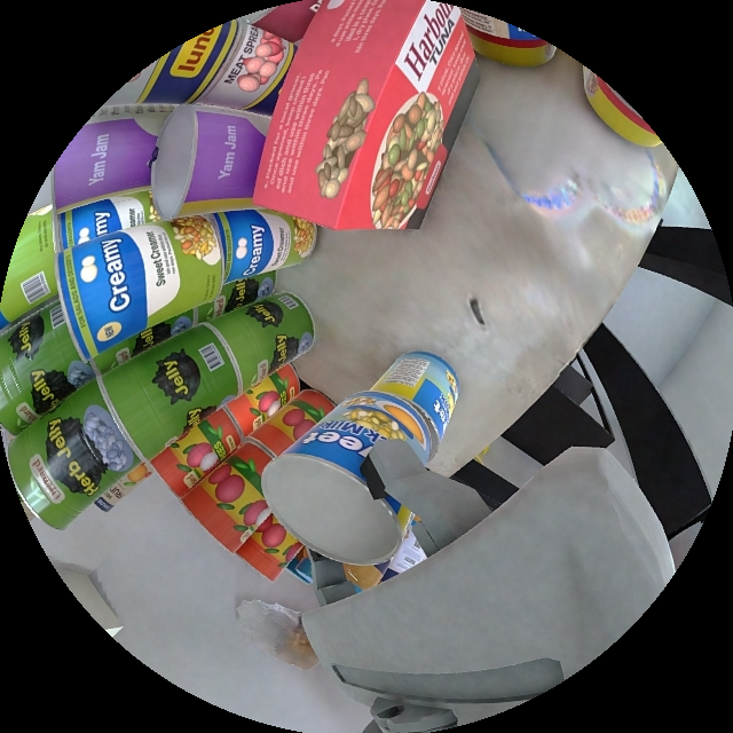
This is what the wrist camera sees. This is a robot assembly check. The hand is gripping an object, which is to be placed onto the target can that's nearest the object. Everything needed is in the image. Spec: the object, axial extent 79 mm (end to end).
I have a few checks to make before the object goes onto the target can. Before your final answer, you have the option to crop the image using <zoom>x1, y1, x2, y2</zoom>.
<zoom>260, 290, 520, 550</zoom>
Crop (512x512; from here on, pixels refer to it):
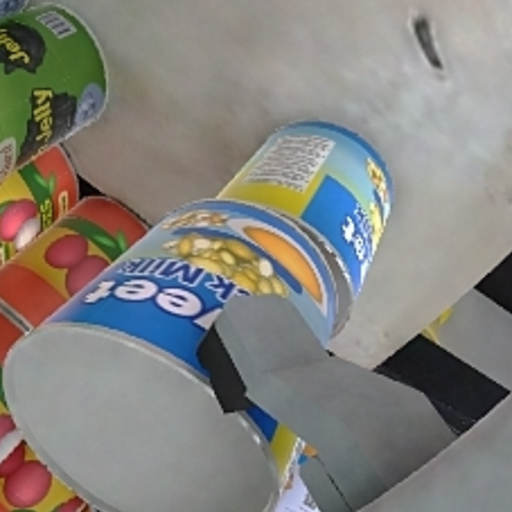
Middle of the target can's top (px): [261, 284]
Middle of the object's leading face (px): [233, 295]
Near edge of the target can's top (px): [302, 224]
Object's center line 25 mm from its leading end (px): [207, 335]
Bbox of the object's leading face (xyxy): [140, 197, 337, 376]
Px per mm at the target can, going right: 2.5
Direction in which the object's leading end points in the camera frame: [0.36, -0.26, 0.89]
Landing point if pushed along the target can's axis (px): [257, 260]
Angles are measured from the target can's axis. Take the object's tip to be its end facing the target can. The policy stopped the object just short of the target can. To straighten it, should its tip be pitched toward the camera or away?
Its tip should be pitched toward the camera.
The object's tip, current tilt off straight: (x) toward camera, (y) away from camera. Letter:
y
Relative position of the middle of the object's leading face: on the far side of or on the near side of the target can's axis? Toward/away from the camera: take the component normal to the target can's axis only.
Near side
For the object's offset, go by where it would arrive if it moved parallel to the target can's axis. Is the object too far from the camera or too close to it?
Too close to the camera, by 10.0 mm.
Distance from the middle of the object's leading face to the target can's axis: 11.9 mm
